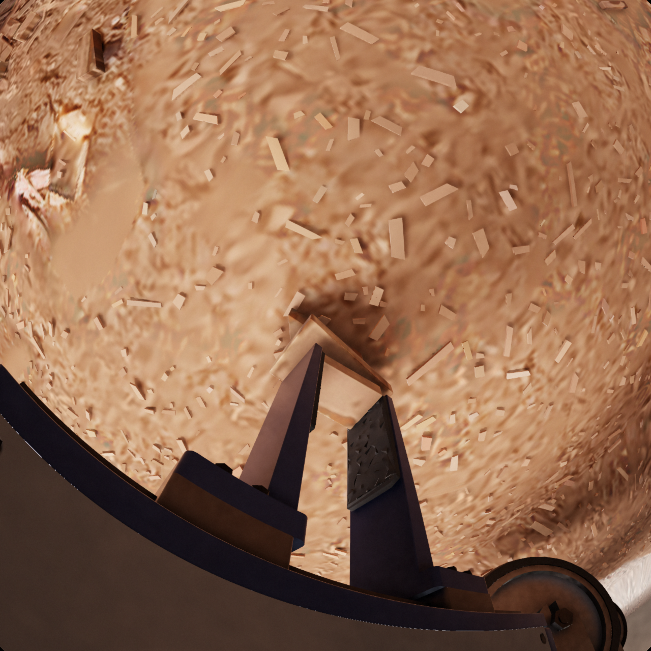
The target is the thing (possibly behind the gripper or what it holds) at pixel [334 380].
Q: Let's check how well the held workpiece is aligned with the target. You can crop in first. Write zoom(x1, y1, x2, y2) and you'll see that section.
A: zoom(230, 270, 460, 500)
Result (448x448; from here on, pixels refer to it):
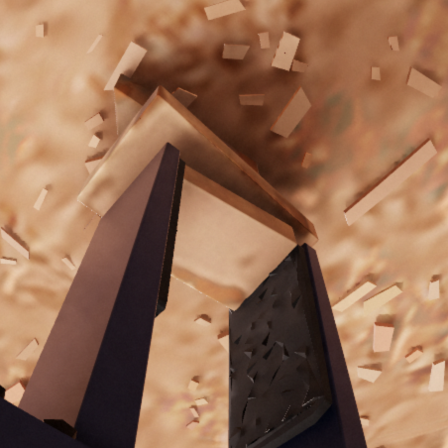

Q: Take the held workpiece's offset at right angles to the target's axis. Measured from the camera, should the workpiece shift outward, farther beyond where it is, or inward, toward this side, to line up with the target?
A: Inward

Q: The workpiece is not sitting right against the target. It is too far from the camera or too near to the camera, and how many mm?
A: Too far from the camera, by 2.6 mm.

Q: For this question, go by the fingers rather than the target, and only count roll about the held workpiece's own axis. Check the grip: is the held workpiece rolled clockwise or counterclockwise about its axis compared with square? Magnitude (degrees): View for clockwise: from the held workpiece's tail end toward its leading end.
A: Counterclockwise, 4°
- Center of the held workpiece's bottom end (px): [208, 229]
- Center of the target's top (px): [203, 214]
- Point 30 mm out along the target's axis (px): [204, 283]
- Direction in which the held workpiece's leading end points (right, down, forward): [0.01, -0.30, 0.95]
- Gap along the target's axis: 2.9 mm
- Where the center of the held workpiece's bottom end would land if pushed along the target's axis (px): [208, 223]
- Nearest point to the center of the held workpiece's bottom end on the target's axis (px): [204, 220]
